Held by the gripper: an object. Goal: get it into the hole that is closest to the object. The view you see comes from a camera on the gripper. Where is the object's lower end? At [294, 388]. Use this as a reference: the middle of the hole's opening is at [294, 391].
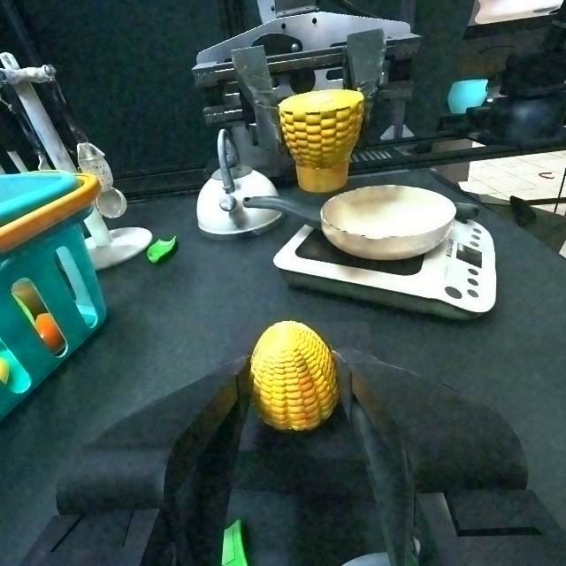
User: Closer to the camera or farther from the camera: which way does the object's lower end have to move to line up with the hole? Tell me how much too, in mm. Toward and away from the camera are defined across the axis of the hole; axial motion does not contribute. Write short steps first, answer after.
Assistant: Bottom at [294, 388], hole at [294, 391]
Gap along the axis ≈ 15.8 mm
Pushed straight in, it lands at [297, 407]
Its miss has a component of 16.5 px closer to the camera
Scale that way ≈ 1.85 px/mm
Offset = 16.5 / 1.85 = 8.9 mm
Answer: Farther, 8.9 mm
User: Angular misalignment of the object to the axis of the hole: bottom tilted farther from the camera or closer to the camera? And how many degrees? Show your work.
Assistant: If it were straight, the object would be seen about 34° from end-on
It's seen about 33° from end-on
Its upper end leans 34 - 33 = 1° closer to the camera, so its bottom points farther from the camera
Answer: Farther, 1 deg
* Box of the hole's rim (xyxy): [253, 358, 337, 433]
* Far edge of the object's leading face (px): [289, 353]
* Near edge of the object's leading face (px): [301, 432]
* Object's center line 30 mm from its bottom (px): [287, 344]
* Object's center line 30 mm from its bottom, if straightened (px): [287, 342]
